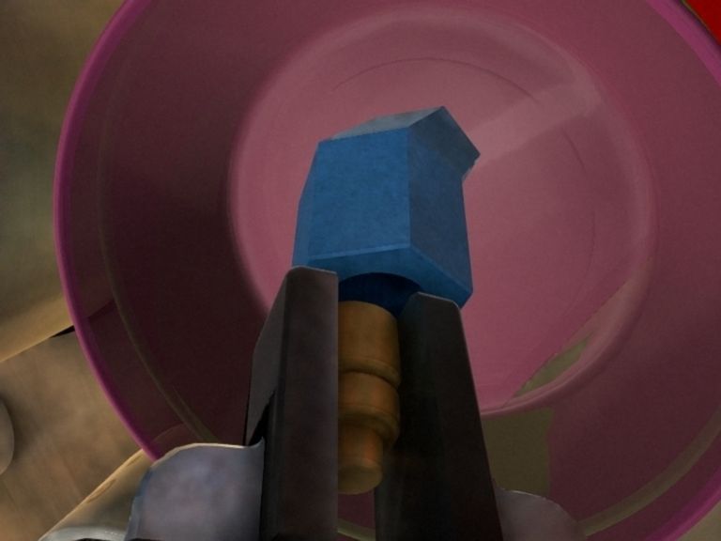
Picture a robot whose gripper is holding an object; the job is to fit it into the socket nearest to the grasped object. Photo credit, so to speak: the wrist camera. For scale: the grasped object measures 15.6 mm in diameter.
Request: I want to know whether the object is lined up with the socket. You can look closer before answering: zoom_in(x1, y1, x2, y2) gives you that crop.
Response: zoom_in(160, 161, 540, 541)
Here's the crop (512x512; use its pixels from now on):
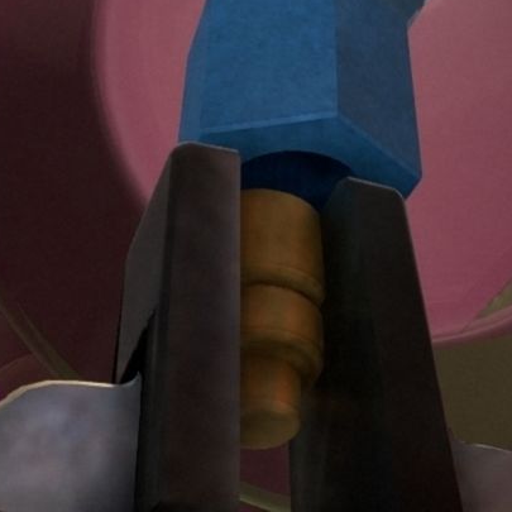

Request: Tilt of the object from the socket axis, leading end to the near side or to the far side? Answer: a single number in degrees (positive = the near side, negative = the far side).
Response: -8

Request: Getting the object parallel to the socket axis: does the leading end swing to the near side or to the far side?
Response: near side

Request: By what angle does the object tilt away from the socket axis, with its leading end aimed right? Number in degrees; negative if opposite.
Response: -2

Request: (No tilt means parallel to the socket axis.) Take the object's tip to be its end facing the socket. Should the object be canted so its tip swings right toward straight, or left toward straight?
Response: Right

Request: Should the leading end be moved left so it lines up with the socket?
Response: no

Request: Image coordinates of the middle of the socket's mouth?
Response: [292, 195]

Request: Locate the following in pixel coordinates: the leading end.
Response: [257, 234]

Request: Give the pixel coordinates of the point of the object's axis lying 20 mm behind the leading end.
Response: [257, 390]

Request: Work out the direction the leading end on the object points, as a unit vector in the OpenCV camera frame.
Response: [-0.01, -0.68, 0.73]

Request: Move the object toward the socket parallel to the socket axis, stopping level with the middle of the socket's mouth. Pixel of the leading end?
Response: [259, 194]

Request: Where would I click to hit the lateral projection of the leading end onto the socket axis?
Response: [292, 235]
